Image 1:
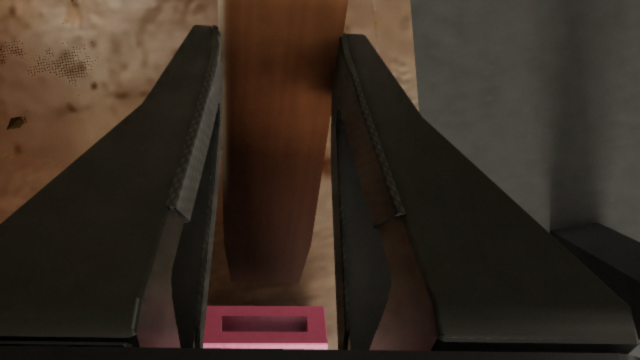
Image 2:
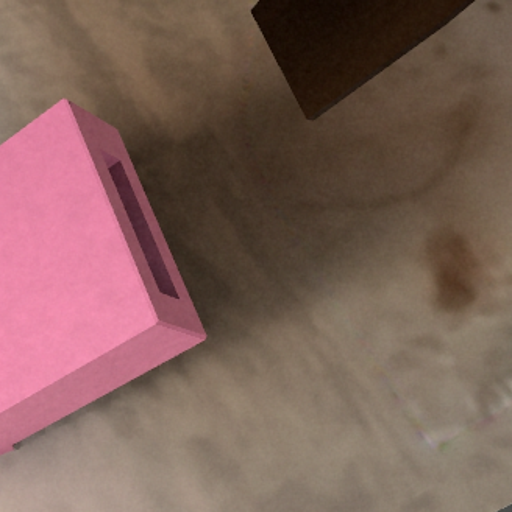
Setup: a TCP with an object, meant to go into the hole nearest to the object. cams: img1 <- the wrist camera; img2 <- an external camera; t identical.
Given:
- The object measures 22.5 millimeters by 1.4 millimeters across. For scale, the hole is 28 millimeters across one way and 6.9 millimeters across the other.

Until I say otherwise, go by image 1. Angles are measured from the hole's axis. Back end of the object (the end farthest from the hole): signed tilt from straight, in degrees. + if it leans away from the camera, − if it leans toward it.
-17.7°

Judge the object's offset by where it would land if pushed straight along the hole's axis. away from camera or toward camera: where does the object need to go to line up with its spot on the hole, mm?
away from camera, 15.5 mm

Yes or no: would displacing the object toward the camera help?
No

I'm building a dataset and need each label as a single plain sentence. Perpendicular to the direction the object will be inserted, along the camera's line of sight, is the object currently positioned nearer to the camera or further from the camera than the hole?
It is positioned nearer to the camera.
